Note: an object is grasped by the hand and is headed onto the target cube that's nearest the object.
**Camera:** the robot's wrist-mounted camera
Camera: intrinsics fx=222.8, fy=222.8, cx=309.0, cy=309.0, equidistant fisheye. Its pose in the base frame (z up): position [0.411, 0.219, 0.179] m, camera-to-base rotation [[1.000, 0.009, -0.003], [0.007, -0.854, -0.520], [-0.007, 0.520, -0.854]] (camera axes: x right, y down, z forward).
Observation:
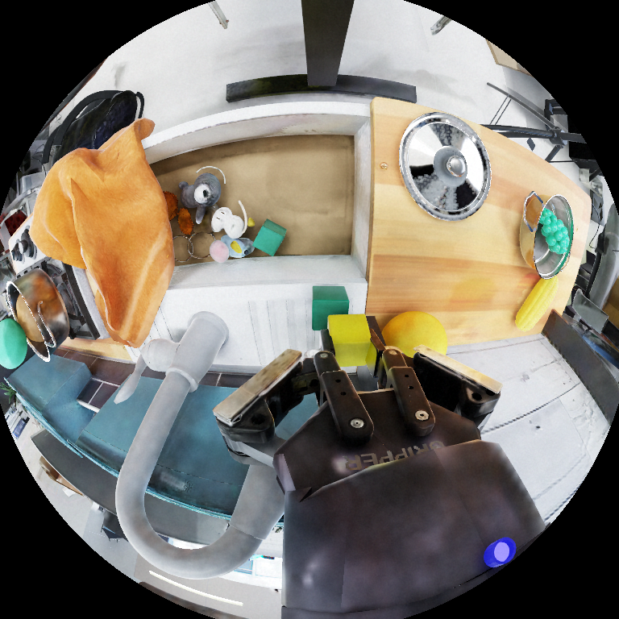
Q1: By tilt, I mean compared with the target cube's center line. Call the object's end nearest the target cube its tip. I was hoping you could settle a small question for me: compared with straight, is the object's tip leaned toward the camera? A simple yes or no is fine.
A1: Yes

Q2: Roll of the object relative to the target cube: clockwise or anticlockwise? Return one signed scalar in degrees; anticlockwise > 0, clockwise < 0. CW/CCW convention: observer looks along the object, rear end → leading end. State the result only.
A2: 2

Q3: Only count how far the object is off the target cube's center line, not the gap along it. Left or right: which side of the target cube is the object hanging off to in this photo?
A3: right

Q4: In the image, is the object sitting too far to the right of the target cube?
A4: Yes

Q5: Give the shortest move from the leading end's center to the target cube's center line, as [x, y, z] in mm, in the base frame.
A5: [-12.1, 6.2, 0.0]

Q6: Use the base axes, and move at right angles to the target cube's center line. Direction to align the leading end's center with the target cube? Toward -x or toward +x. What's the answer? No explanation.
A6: -x

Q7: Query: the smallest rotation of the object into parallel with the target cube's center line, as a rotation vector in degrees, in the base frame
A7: [-10, -1, 0]

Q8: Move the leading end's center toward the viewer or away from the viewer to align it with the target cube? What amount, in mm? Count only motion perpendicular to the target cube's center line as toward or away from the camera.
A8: Toward, 8.7 mm

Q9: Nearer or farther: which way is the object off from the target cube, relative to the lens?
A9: Farther

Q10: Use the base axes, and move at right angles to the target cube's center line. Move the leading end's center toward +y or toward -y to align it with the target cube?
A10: +y
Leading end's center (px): [345, 326]
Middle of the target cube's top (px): [330, 317]
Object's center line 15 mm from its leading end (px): [347, 341]
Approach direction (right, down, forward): [0.01, -0.52, 0.85]
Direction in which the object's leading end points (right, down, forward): [-0.01, -0.67, 0.75]
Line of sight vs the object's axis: 47 degrees
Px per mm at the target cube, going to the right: 1.2
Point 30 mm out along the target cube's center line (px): [333, 340]
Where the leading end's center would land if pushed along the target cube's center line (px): [344, 323]
